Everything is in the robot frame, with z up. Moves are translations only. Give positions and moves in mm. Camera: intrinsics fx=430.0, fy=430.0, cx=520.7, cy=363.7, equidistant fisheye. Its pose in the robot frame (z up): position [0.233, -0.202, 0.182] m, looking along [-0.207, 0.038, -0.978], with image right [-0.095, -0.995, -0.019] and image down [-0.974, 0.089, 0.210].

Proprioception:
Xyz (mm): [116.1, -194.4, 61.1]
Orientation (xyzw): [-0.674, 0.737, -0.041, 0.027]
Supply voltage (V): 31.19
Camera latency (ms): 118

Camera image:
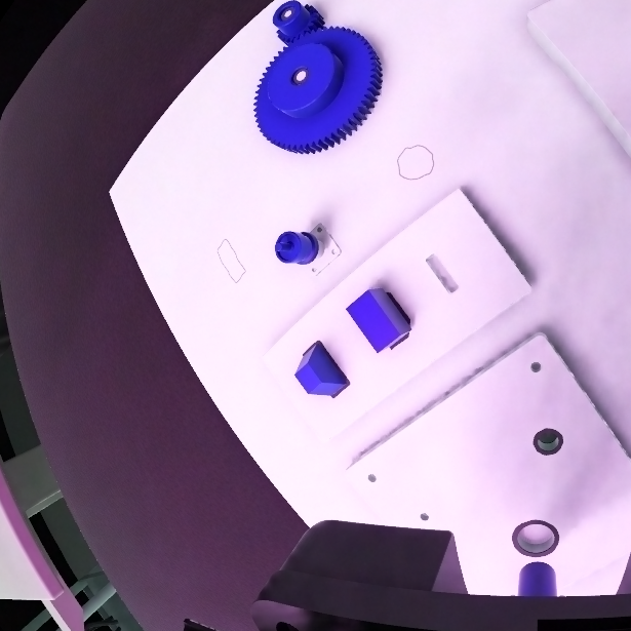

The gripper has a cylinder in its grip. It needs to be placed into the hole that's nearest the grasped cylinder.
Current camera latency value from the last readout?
118 ms
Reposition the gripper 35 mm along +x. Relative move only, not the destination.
[35.0, 0.0, 0.0]
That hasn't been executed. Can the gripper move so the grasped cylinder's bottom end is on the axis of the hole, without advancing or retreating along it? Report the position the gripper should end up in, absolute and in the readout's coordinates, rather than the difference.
[119.7, -194.3, 61.1]
